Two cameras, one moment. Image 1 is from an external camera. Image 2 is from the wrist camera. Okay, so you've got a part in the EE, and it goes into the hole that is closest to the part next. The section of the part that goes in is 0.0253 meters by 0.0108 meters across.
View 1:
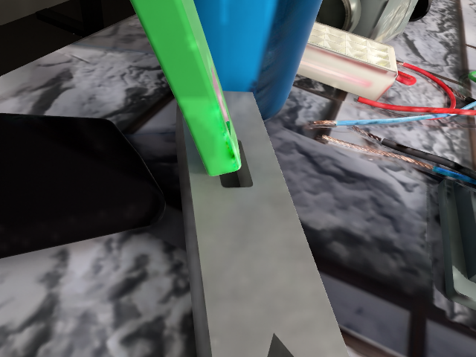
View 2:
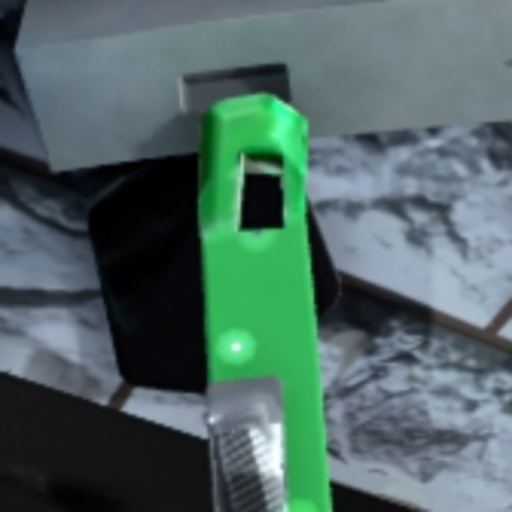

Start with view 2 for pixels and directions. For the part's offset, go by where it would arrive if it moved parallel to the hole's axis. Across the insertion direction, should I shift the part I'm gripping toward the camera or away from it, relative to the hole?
I should shift it toward the camera.
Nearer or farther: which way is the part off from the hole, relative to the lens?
Farther
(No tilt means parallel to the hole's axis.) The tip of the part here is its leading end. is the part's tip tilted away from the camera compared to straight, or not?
no
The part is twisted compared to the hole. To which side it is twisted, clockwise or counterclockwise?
Clockwise
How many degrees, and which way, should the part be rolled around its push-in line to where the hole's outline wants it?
6° counterclockwise.
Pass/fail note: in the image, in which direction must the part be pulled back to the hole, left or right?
Left
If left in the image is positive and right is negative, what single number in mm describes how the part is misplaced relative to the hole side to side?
-4 mm
